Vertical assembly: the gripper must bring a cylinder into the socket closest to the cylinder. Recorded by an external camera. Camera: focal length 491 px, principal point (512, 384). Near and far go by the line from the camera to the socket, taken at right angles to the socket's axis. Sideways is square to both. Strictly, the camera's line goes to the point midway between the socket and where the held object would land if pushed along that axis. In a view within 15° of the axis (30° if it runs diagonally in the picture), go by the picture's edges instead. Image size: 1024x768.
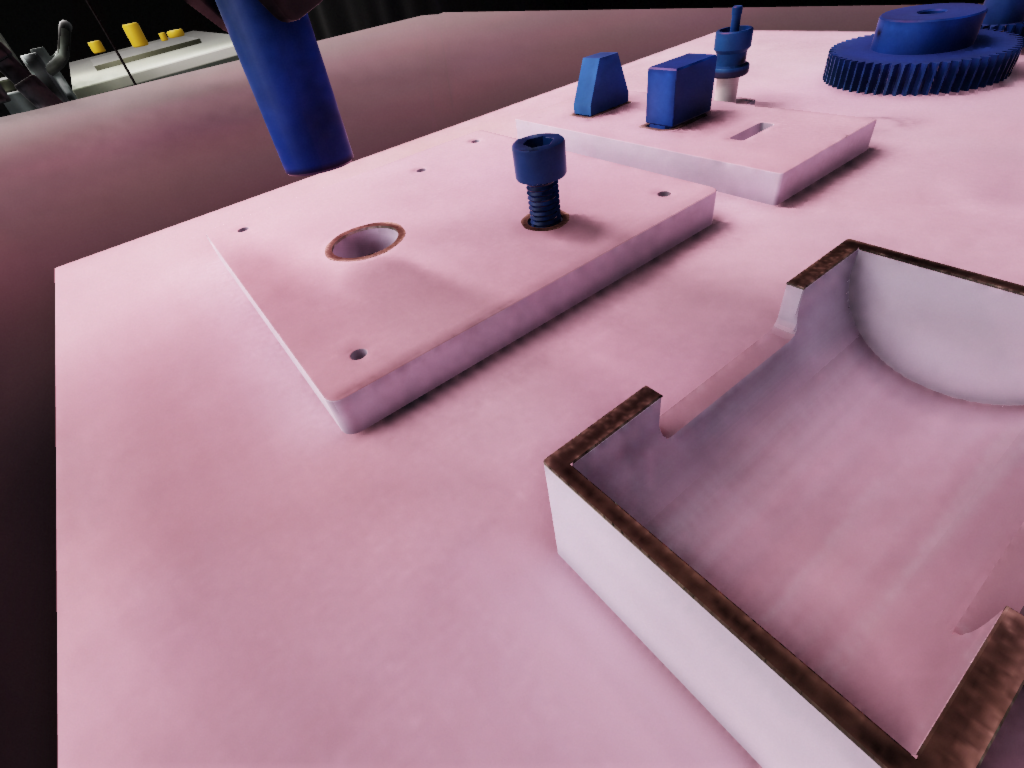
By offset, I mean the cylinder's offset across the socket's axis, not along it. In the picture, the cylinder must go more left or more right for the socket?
More right
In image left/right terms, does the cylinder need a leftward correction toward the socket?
No
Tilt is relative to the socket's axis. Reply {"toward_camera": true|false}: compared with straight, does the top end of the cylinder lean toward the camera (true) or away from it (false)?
{"toward_camera": false}
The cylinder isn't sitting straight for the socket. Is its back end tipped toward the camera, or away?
Away
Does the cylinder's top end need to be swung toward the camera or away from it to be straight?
The top end needs to be swung toward the camera.
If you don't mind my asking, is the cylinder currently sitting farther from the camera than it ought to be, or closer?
closer
